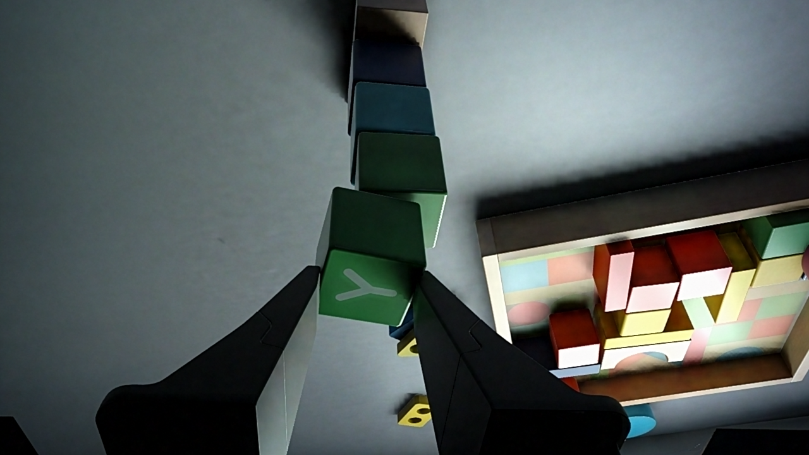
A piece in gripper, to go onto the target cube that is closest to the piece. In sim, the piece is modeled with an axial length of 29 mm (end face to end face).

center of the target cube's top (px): [399, 221]
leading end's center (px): [367, 226]
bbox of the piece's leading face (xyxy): [315, 183, 421, 264]
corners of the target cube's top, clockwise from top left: [358, 188], [449, 192], [435, 250], [354, 247]
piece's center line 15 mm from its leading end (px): [367, 257]
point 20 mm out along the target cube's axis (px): [402, 267]
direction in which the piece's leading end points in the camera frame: [-0.05, -0.65, 0.76]
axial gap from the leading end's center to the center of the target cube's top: 2.6 mm
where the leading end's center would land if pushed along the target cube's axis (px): [367, 221]
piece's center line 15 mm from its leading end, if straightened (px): [368, 261]

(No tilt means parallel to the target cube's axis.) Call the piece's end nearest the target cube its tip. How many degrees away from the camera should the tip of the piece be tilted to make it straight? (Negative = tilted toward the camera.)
-8°

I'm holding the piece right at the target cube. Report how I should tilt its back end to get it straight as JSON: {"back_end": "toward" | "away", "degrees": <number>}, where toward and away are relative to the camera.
{"back_end": "away", "degrees": 8}

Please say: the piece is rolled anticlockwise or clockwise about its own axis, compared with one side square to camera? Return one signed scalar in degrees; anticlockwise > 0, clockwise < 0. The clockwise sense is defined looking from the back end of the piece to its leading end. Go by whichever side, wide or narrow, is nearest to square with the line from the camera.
-14

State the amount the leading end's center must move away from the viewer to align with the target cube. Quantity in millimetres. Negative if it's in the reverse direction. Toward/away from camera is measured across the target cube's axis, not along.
0.8

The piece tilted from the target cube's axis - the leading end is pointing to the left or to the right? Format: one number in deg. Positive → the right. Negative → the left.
0

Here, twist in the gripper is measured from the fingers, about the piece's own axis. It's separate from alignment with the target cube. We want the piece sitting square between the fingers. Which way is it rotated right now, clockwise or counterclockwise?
Right now it's rotated clockwise, by 11°.

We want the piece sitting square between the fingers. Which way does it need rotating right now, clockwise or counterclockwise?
It needs rotating counterclockwise, by 11°.

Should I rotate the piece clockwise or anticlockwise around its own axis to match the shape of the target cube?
anticlockwise
